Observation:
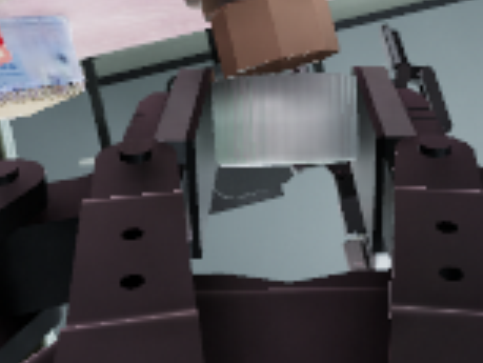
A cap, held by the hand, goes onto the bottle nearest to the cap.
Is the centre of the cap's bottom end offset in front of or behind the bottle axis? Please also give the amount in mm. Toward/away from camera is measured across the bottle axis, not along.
Hard to tell from this view: somewhere between 9.0 mm in front and 15.0 mm behind. I'd look again from closer, or from another side.
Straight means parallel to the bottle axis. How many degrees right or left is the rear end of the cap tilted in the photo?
12° left.
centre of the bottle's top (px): (283, 65)
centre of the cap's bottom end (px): (284, 80)
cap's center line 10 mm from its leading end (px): (286, 131)
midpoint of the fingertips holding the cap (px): (283, 123)
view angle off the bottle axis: 84 deg
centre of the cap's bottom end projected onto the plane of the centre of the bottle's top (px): (281, 66)
